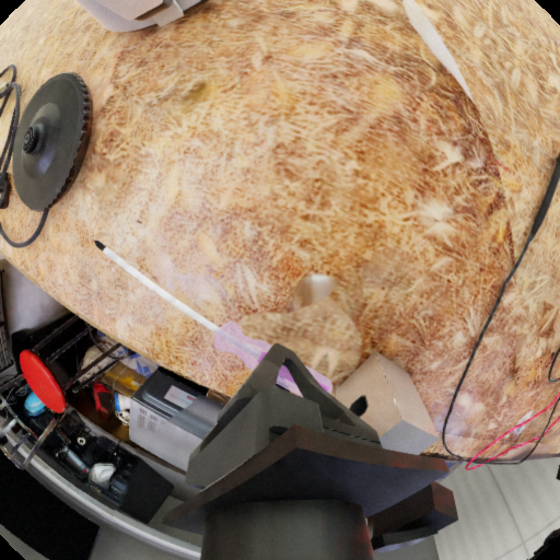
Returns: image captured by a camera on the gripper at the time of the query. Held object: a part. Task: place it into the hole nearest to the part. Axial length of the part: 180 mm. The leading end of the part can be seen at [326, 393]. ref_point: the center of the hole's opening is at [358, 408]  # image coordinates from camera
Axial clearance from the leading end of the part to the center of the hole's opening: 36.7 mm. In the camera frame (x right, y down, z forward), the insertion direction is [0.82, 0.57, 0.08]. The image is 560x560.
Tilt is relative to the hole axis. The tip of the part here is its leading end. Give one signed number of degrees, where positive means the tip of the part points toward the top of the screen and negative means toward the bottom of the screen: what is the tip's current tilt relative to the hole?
2
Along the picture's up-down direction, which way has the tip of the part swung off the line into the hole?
Upward
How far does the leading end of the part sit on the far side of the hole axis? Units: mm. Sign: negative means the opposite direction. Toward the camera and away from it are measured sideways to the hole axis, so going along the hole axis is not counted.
-13.0
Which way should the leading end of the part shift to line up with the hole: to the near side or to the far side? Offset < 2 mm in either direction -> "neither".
Far side
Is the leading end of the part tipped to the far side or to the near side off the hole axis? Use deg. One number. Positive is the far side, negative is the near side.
+1
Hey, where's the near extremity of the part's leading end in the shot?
[331, 396]
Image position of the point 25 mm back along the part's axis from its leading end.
[295, 376]
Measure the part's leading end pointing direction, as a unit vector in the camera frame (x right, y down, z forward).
[0.83, 0.55, 0.11]
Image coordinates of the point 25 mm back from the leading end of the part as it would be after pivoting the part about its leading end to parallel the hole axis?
[295, 375]
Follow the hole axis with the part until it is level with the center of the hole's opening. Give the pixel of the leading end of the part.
[365, 414]
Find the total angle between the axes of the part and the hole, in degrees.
2
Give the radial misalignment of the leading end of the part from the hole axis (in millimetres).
13.1
